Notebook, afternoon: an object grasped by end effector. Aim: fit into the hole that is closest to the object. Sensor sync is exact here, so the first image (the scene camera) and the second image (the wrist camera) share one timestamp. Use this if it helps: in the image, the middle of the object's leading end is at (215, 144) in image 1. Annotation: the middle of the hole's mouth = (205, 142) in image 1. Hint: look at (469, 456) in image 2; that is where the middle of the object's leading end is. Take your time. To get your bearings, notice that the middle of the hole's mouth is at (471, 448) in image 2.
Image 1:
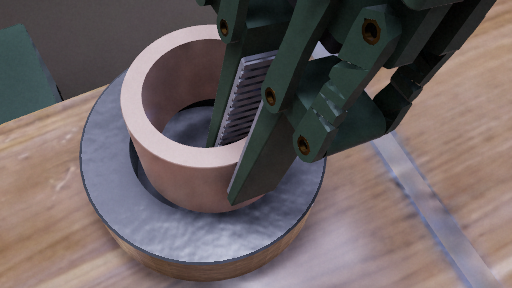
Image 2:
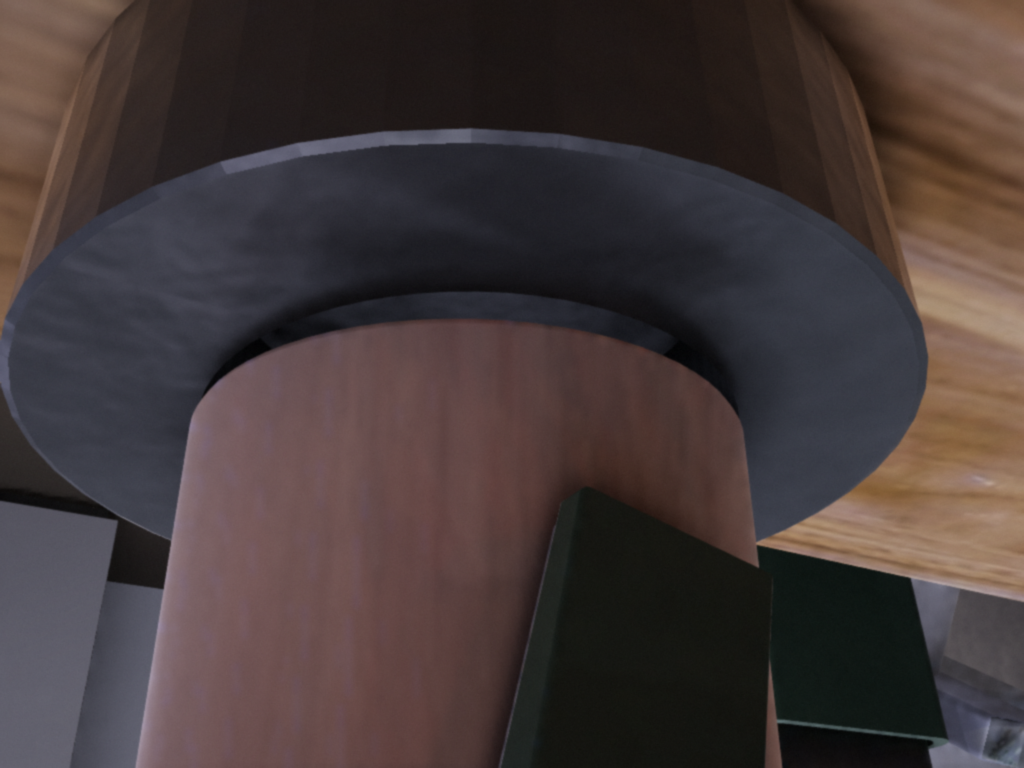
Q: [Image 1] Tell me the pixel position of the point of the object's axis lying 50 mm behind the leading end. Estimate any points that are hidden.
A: (208, 89)

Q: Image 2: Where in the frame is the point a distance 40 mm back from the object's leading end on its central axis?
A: (463, 741)

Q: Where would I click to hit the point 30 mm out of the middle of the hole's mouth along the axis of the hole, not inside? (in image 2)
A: (470, 638)

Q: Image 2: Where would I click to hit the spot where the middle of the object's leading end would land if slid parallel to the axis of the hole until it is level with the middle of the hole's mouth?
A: (469, 426)

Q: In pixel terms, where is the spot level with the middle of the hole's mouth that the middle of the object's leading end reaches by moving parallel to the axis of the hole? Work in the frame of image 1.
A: (215, 148)

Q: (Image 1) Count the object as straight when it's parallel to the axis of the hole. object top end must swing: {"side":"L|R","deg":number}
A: {"side":"R","deg":2}

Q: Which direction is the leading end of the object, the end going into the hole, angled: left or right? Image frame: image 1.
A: right

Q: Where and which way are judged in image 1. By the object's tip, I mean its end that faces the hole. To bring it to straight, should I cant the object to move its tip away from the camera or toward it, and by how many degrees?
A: Tip away from the camera, 3°

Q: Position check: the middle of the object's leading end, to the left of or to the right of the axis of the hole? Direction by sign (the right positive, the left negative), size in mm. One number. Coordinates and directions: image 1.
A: 5.3

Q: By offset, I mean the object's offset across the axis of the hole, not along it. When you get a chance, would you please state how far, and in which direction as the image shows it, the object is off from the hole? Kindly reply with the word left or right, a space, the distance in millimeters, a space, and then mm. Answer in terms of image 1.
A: right 5.3 mm

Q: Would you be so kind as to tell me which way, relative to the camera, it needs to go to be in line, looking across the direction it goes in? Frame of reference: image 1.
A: Away from the camera

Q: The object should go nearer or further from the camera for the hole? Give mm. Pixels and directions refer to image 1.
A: Further, 4.4 mm.

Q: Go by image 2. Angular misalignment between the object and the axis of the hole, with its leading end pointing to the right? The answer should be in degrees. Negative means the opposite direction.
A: 1
